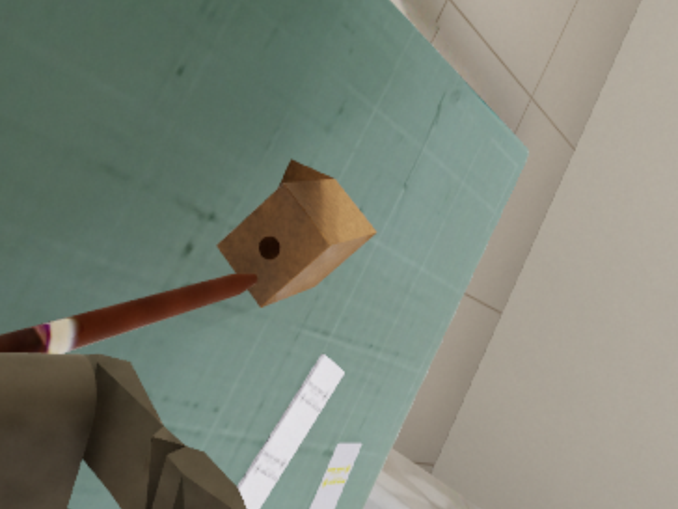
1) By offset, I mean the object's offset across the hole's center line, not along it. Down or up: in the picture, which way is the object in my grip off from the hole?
down
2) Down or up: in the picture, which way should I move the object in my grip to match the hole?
up
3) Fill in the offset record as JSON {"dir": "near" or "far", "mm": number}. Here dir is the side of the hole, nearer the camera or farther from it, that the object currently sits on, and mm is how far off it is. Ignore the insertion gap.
{"dir": "far", "mm": 3}
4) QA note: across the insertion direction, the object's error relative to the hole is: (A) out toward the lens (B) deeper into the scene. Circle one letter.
B
